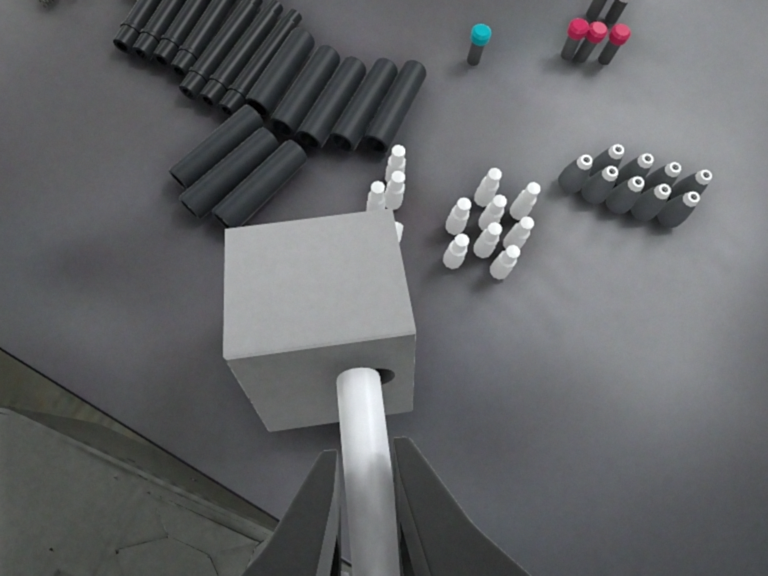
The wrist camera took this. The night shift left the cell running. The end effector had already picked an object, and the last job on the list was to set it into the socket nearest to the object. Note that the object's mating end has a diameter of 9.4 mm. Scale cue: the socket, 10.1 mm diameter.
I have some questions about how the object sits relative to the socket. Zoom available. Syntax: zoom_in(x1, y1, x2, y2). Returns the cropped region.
zoom_in(230, 280, 490, 540)
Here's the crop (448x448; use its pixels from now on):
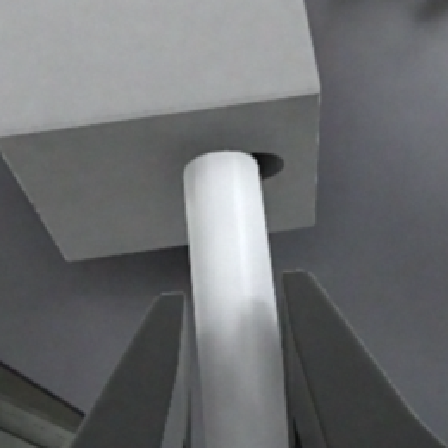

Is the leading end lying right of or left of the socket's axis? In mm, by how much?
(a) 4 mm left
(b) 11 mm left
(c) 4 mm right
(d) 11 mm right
a

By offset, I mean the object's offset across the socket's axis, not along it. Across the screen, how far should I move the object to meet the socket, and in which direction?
4 mm to the right

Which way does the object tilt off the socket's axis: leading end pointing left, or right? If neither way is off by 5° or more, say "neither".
neither

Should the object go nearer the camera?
No

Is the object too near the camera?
Yes

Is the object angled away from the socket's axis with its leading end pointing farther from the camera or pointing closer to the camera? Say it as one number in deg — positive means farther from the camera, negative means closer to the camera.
0

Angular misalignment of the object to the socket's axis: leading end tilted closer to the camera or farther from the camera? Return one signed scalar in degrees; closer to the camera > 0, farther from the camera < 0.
0
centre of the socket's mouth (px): (247, 168)
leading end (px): (220, 166)
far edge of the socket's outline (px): (249, 183)
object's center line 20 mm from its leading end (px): (237, 324)
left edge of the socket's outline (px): (210, 173)
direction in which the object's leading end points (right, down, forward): [-0.12, -0.83, 0.54]
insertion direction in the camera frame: [-0.14, -0.83, 0.54]
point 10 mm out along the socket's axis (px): (257, 238)
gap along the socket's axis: 3 mm
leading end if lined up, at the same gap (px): (250, 188)
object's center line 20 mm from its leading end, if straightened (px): (240, 324)
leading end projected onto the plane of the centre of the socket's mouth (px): (217, 146)
